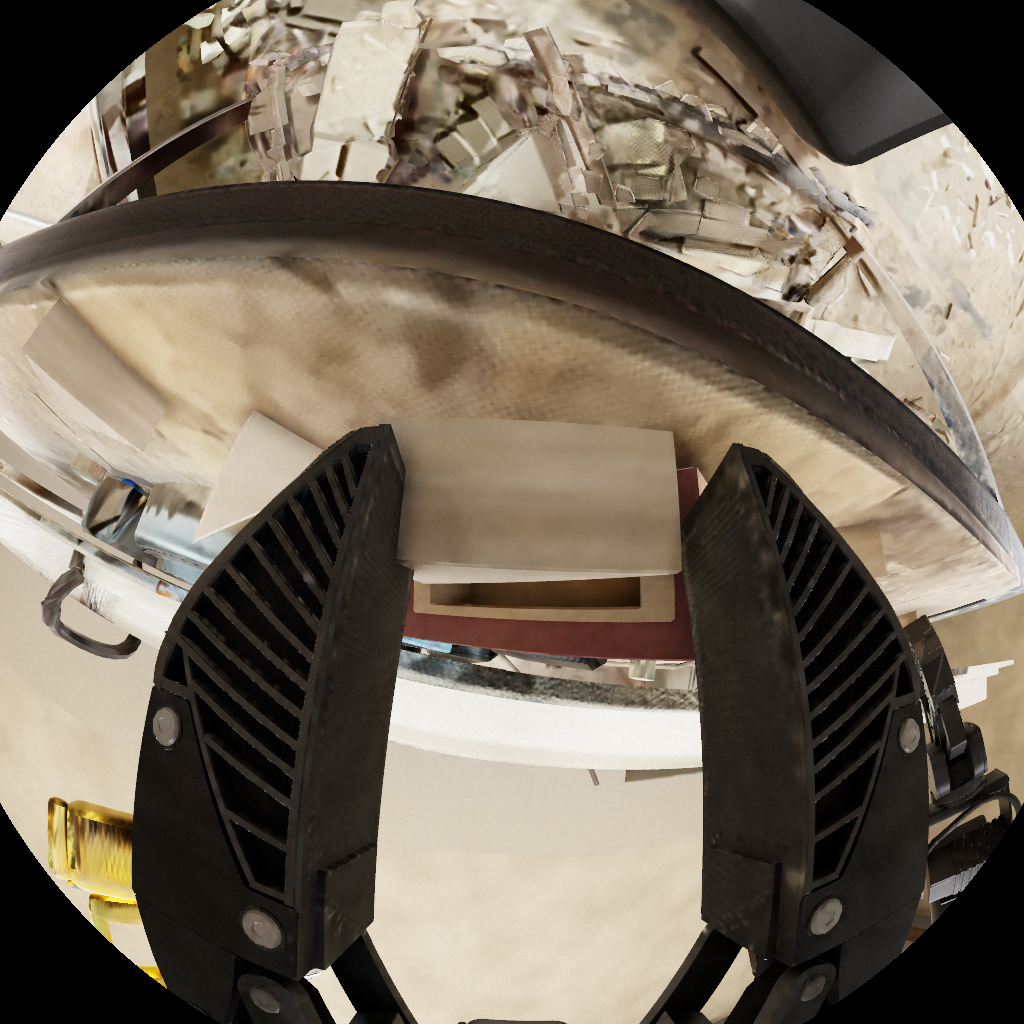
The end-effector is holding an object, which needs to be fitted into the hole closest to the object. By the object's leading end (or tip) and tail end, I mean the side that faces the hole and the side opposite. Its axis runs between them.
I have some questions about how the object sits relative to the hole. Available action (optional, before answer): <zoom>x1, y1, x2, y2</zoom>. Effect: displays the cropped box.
<zoom>340, 200, 950, 810</zoom>
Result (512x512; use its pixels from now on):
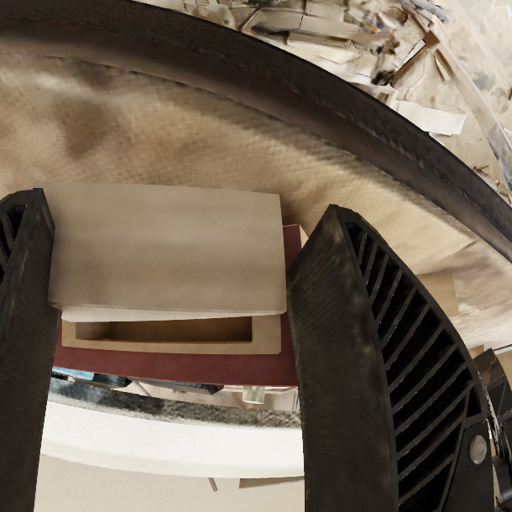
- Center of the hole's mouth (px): [149, 304]
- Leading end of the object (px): [150, 273]
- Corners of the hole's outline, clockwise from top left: [77, 275], [249, 253], [252, 343], [75, 339]
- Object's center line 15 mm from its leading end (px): [104, 261]
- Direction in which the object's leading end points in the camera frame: [0.70, 0.21, 0.69]
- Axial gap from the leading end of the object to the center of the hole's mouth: 27.9 mm
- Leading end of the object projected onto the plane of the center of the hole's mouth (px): [199, 285]
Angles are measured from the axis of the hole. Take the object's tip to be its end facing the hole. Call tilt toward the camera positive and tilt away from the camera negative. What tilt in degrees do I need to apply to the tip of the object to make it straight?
-9°
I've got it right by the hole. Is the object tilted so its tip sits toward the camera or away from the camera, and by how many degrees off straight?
Tip toward the camera, 9°
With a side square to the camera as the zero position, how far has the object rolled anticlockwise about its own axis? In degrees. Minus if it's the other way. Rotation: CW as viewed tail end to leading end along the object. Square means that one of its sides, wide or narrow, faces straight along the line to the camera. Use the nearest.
17
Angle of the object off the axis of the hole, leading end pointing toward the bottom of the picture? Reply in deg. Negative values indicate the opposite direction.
1
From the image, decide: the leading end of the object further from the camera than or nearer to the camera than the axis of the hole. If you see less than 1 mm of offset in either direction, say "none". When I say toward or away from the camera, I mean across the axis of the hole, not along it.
Nearer
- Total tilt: 10°
